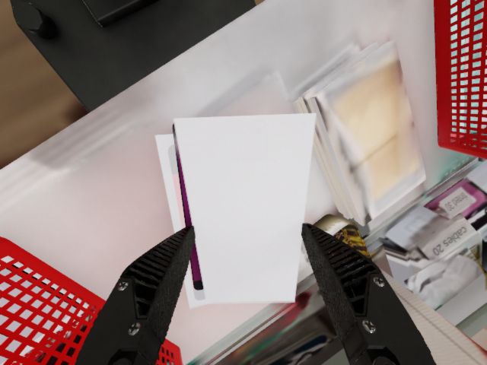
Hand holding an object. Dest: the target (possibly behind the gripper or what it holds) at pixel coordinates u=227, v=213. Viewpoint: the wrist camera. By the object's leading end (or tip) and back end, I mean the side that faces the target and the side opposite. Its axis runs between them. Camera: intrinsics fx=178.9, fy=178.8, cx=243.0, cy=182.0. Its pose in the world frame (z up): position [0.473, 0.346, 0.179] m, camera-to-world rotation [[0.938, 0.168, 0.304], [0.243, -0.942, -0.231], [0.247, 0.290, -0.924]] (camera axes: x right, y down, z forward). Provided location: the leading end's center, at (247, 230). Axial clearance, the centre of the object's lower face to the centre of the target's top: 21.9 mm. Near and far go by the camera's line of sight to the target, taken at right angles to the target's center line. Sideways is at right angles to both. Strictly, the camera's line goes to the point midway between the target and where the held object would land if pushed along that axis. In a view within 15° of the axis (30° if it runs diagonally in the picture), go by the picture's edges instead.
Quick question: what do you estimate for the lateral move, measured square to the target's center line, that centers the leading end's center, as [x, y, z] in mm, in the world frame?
[-13.8, 2.2, 0.0]
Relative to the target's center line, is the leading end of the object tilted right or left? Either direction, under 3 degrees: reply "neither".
Right
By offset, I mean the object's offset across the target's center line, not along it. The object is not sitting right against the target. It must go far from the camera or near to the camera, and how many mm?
Near to the camera, by 10 mm.
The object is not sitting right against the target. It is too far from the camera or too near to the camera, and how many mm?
Too far from the camera, by 10 mm.
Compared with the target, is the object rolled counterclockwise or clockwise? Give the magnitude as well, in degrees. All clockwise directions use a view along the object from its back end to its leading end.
Counterclockwise, 2 degrees
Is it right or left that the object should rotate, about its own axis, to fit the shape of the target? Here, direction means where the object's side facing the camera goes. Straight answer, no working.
Right
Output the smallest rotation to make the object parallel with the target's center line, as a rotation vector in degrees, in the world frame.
[-9, 13, 0]
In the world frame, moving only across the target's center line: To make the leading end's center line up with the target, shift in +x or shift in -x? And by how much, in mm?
-x, 14 mm
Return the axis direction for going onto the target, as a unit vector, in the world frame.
[0.00, 0.00, -1.00]
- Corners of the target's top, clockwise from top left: (170, 119), (268, 118), (265, 275), (193, 291)
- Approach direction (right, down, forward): [-0.25, -0.29, 0.92]
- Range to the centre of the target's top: 16.4 cm
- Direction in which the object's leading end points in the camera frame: [0.01, -0.39, 0.92]
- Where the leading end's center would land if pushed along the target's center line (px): (241, 217)
